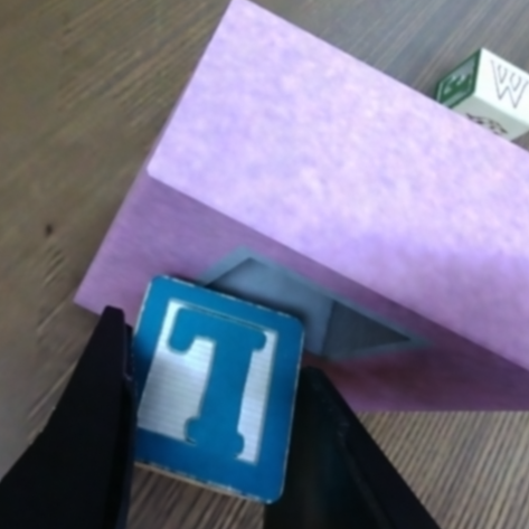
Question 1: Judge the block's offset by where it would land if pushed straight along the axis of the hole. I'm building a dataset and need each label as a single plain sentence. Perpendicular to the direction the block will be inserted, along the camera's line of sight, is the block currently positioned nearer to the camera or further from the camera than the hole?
It is positioned further from the camera.
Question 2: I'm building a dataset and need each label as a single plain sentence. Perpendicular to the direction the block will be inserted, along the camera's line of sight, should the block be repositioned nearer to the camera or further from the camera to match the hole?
It should be repositioned nearer to the camera.
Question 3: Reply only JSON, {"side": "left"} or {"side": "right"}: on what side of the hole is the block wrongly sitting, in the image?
{"side": "left"}
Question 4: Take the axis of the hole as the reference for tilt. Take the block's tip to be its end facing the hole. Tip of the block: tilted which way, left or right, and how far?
7° to the left
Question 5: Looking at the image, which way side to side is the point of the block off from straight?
Left
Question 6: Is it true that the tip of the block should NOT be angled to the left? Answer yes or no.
yes
